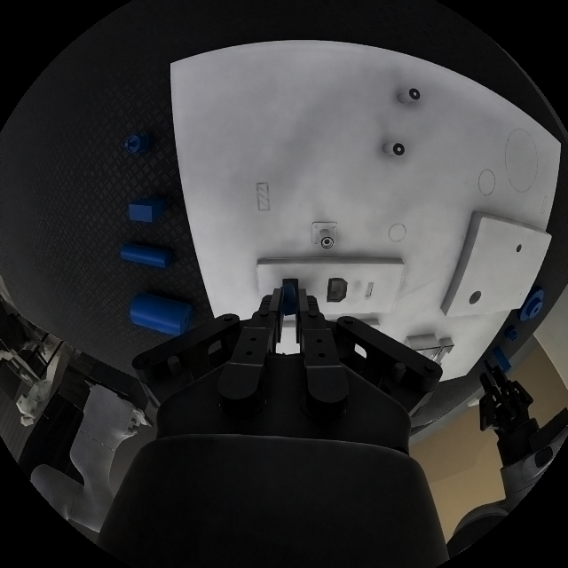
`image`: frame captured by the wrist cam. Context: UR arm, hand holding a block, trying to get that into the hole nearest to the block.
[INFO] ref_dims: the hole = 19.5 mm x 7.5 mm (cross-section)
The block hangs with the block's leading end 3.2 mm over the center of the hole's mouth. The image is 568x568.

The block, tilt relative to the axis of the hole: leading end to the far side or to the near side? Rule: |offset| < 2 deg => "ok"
far side

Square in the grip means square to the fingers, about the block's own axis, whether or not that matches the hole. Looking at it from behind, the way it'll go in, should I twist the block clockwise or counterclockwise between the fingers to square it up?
clockwise

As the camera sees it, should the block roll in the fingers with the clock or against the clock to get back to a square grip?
with the clock

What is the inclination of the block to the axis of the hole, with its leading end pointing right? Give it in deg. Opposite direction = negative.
0

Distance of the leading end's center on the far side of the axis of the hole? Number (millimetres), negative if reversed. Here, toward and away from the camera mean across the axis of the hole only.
0.1

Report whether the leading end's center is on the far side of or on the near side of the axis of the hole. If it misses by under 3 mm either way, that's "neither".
neither

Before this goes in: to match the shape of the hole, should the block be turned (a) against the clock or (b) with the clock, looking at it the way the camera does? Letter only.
b

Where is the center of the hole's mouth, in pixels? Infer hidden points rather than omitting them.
(290, 291)

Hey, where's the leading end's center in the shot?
(290, 294)

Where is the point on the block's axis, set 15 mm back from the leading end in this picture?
(289, 301)

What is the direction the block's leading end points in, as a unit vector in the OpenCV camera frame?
[0.04, -0.33, 0.94]

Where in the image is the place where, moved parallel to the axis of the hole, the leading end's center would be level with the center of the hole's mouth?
(290, 291)

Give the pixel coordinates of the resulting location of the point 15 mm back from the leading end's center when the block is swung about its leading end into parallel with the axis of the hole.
(289, 306)
